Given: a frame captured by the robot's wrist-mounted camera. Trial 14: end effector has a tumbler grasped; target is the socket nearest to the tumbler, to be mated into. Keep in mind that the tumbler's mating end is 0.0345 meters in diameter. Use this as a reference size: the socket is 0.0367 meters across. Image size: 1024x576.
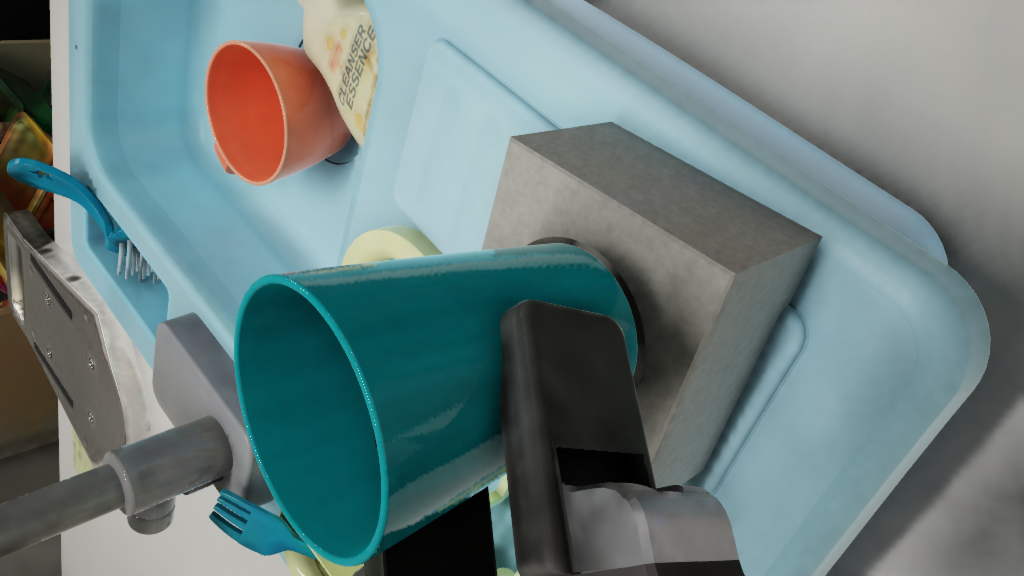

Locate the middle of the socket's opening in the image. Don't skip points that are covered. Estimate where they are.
(566, 329)

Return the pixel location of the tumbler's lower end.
(571, 327)

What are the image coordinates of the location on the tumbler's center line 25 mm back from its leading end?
(461, 366)

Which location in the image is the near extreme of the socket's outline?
(635, 301)

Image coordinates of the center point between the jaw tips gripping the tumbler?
(477, 357)

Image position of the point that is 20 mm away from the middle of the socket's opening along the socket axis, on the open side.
(493, 359)

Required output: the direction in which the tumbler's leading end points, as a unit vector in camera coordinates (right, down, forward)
[0.74, -0.21, 0.64]

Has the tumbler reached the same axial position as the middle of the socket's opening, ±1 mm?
no

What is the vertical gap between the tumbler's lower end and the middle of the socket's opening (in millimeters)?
9.3

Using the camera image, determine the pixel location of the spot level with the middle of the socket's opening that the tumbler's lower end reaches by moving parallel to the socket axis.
(604, 314)

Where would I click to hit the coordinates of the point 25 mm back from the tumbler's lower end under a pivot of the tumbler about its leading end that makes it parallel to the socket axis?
(469, 369)

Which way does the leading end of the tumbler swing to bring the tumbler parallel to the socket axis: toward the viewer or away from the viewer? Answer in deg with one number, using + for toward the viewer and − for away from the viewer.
-3

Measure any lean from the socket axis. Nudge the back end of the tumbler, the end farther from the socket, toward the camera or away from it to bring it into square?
Toward the camera

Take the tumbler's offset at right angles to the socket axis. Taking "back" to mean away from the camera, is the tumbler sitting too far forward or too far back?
too far forward

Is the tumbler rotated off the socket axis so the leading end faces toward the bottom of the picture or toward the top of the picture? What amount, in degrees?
2° down

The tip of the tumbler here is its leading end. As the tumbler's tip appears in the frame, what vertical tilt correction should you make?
Tip tilted up
